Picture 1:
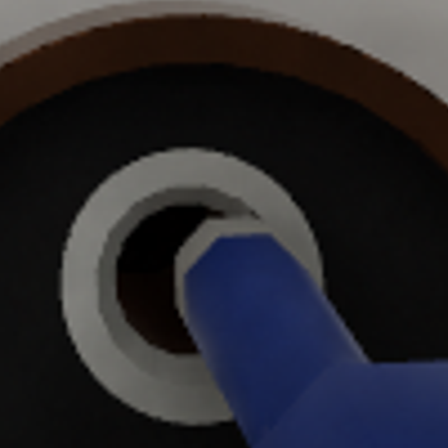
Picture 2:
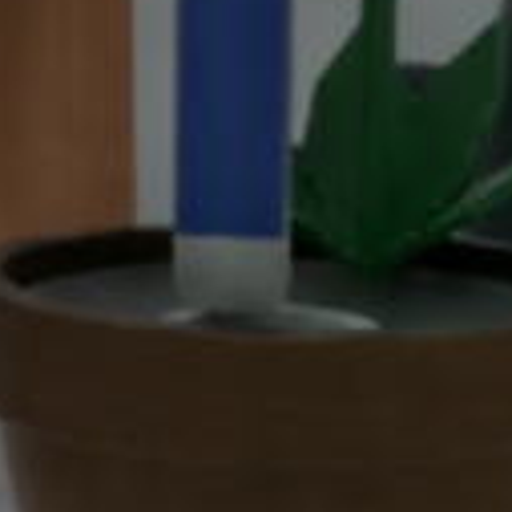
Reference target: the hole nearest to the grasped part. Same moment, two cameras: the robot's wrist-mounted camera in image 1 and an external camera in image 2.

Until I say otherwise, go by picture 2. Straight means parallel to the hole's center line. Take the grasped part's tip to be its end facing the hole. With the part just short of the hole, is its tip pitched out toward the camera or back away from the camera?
Out toward the camera
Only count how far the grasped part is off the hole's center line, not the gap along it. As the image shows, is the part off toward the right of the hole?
No
